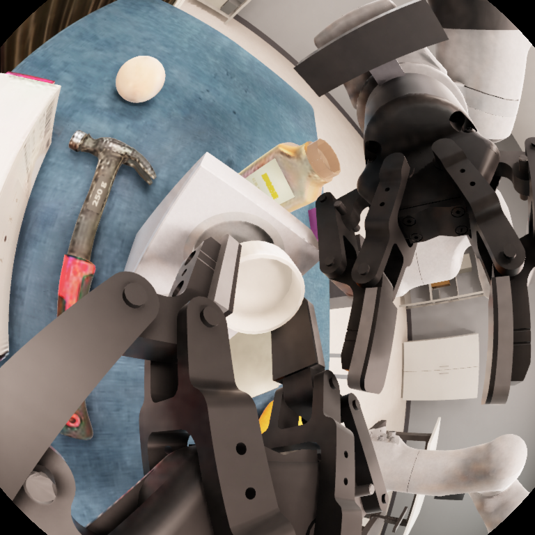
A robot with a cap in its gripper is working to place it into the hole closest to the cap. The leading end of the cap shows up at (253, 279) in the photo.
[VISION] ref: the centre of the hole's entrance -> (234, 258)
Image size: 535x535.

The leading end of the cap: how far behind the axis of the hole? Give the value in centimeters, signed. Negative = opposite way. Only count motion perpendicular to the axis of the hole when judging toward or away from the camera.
0.1
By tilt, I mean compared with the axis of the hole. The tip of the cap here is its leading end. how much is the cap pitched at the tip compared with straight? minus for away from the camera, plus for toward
-11°
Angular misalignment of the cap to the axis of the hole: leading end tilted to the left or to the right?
Left
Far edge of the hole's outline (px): (238, 289)
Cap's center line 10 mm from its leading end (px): (256, 291)
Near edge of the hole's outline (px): (230, 220)
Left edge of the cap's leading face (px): (210, 285)
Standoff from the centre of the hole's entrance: 1.7 cm
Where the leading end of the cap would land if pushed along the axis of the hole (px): (250, 258)
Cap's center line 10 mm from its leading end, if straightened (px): (255, 294)
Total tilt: 12 deg
